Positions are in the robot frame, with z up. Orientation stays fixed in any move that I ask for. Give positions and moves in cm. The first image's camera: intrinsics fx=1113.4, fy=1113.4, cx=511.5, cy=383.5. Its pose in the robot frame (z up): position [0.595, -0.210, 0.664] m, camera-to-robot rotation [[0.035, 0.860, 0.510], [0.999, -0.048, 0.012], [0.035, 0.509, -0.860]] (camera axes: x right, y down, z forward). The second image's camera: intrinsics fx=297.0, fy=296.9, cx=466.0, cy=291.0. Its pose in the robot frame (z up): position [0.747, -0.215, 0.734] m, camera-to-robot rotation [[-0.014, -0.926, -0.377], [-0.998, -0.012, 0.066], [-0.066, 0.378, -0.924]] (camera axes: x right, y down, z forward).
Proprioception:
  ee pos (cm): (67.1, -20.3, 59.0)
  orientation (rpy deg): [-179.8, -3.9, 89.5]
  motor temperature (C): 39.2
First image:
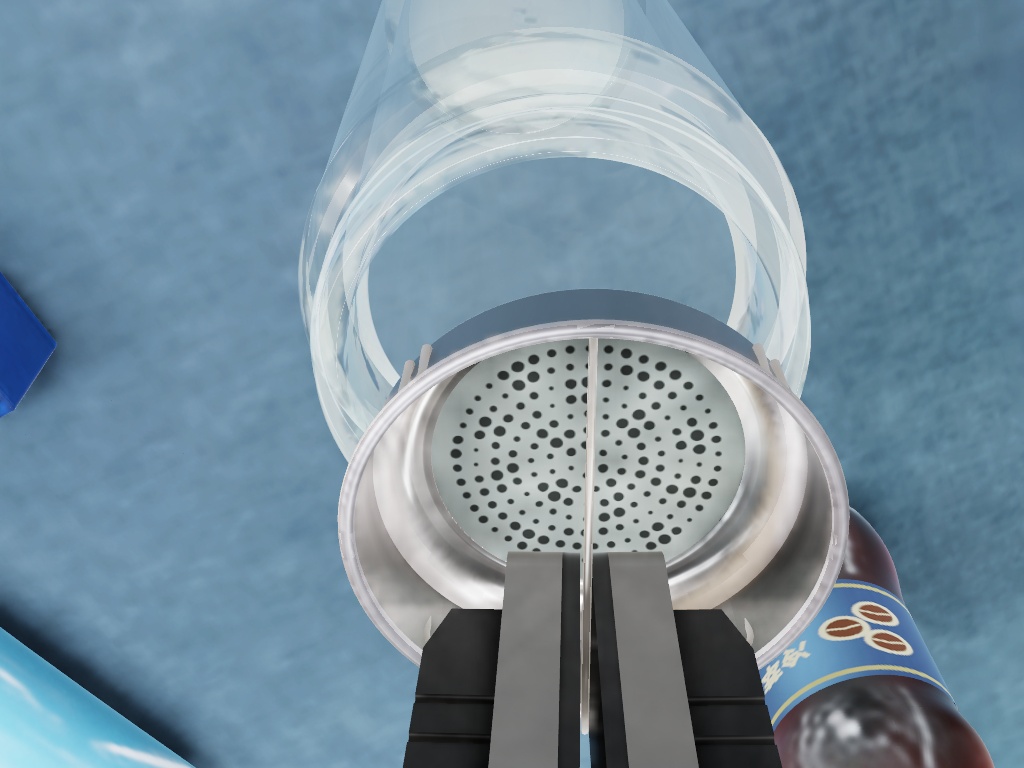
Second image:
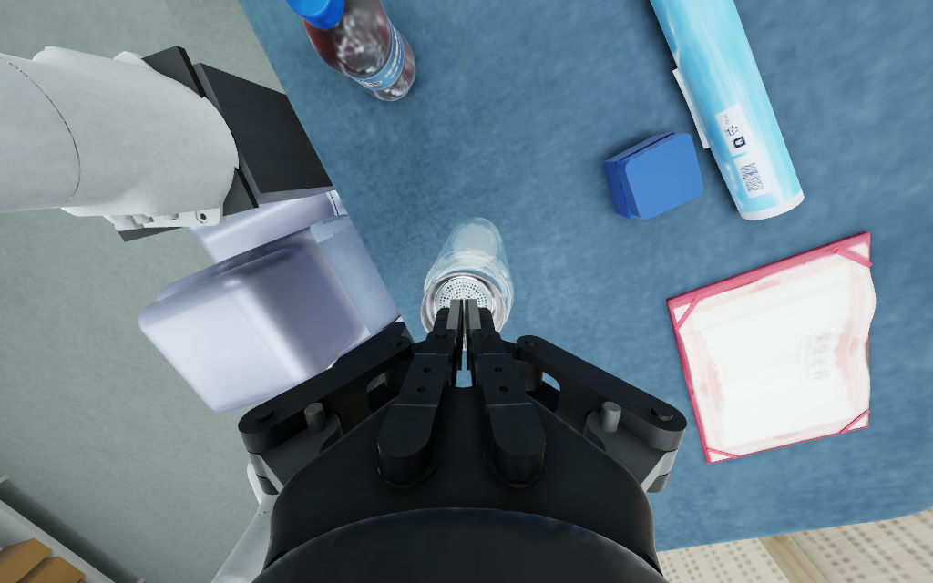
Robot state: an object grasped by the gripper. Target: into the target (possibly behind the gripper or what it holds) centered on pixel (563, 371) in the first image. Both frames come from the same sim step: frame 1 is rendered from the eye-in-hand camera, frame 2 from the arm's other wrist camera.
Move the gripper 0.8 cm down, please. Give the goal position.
(67.1, -20.3, 58.2)
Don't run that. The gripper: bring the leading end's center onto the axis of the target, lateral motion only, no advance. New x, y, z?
(66.5, -20.5, 59.0)
